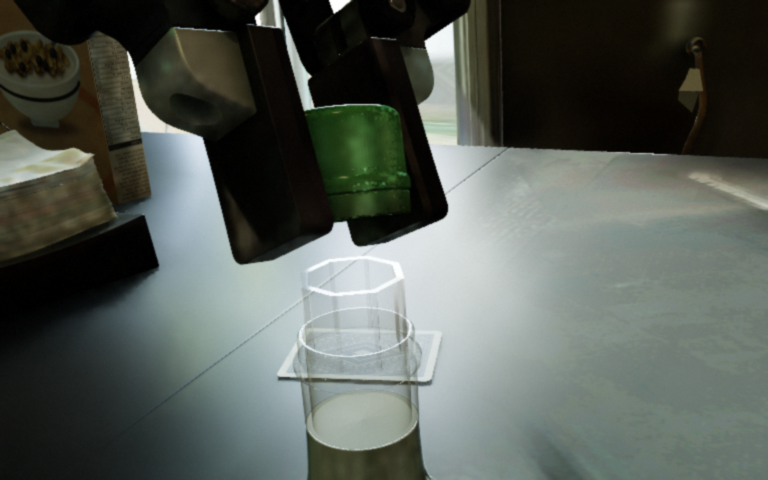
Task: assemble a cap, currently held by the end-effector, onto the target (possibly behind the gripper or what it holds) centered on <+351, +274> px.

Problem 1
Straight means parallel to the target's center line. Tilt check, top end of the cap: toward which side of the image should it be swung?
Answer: Right
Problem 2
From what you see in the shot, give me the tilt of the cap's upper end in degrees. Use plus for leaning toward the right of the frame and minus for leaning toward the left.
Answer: -2.0°
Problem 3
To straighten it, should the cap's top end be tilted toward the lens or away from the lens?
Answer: Toward the lens, 18.5 degrees.
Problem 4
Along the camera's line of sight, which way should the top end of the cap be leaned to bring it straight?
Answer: Toward the camera
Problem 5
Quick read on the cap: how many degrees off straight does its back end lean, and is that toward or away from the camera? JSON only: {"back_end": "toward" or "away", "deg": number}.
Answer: {"back_end": "away", "deg": 18.5}
